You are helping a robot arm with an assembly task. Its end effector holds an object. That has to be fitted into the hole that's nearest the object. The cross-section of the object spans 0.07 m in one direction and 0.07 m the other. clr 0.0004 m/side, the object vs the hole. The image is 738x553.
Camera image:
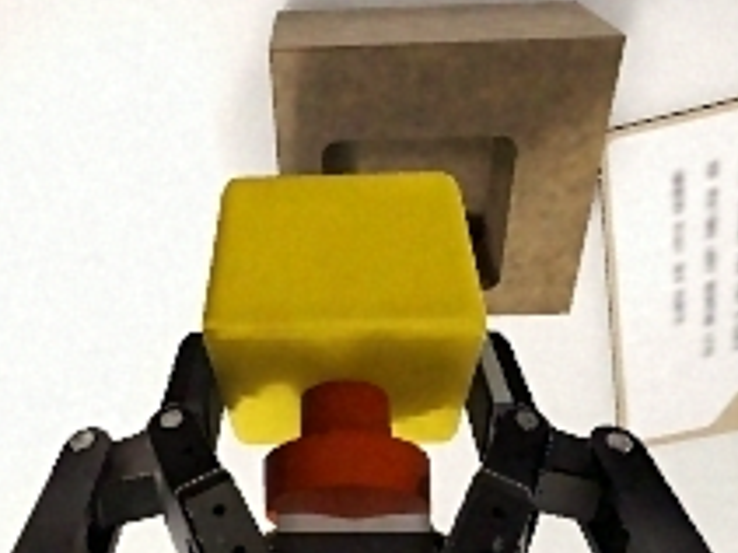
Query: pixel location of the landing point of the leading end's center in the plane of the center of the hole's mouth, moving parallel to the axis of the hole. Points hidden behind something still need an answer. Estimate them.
(337, 192)

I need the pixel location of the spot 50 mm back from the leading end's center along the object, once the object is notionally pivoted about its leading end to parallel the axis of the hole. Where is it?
(346, 351)

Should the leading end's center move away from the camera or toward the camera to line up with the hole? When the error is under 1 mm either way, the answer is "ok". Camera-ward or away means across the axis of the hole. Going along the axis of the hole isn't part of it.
Away

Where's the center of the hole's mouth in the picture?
(416, 221)

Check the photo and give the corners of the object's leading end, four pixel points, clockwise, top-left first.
(229, 173), (449, 168), (430, 294), (252, 297)

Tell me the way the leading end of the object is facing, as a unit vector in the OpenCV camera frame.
[0.00, -0.70, 0.71]

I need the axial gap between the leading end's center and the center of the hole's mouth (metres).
0.0308 m

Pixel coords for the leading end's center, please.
(340, 240)

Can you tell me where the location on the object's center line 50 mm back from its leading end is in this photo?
(344, 383)

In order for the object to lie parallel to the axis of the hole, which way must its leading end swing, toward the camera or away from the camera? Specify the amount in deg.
Away, 16°

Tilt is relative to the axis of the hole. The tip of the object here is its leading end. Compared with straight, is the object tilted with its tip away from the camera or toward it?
It's tilted with its tip toward the camera.

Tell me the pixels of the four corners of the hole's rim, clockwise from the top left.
(321, 142), (518, 135), (498, 290), (327, 295)

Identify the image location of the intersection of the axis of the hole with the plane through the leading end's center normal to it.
(428, 271)
